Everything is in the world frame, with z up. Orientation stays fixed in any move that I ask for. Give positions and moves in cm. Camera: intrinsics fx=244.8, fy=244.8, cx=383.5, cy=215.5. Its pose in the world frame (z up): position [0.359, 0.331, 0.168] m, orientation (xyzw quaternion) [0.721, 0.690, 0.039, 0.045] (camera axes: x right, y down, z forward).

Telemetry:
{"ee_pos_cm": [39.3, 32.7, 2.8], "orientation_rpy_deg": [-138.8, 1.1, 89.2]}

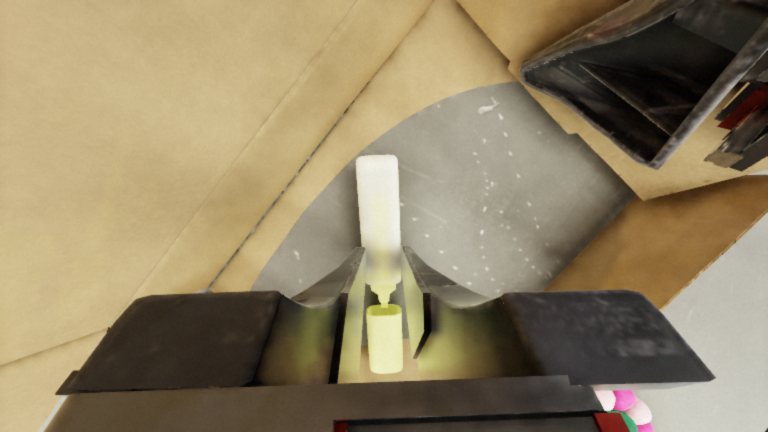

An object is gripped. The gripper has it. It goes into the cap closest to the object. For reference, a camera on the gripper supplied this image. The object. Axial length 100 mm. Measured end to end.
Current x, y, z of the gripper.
[39.3, 32.7, 2.8]
